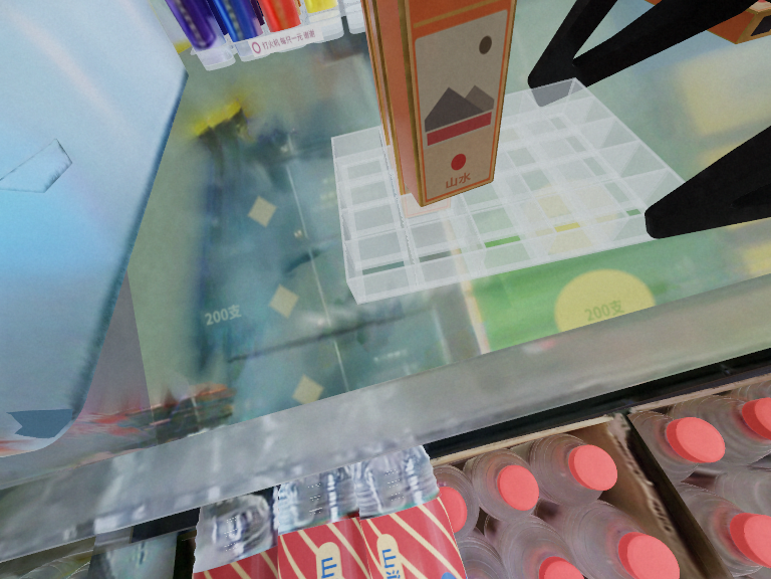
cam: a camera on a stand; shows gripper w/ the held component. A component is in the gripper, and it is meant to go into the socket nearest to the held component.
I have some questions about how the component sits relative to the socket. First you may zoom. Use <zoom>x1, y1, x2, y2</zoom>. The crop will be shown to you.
<zoom>351, 0, 771, 420</zoom>
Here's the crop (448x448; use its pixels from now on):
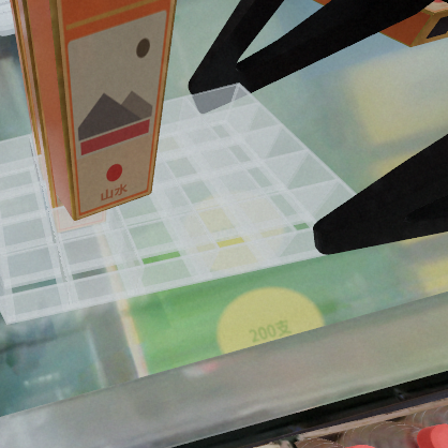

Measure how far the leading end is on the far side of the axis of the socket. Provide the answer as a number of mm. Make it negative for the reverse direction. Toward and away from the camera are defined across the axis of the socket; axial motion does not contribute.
-0.4

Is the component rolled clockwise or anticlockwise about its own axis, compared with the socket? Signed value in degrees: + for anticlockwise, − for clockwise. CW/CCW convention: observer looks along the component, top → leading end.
9

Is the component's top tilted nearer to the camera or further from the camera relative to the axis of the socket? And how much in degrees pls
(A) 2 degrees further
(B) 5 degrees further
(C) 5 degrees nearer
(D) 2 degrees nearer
B

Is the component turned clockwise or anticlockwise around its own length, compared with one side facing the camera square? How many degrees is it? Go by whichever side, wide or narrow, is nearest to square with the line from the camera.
24 degrees anticlockwise

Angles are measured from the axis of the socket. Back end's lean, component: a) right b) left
b

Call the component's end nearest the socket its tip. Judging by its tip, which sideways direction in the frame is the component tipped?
Right
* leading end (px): (101, 194)
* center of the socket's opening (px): (98, 253)
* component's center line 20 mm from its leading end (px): (100, 90)
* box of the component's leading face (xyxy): [55, 168, 153, 223]
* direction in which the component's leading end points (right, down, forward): [0.17, 0.58, 0.80]
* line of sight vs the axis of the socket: 40 degrees
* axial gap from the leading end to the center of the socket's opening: 20.0 mm
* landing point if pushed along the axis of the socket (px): (100, 255)
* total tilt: 5 degrees
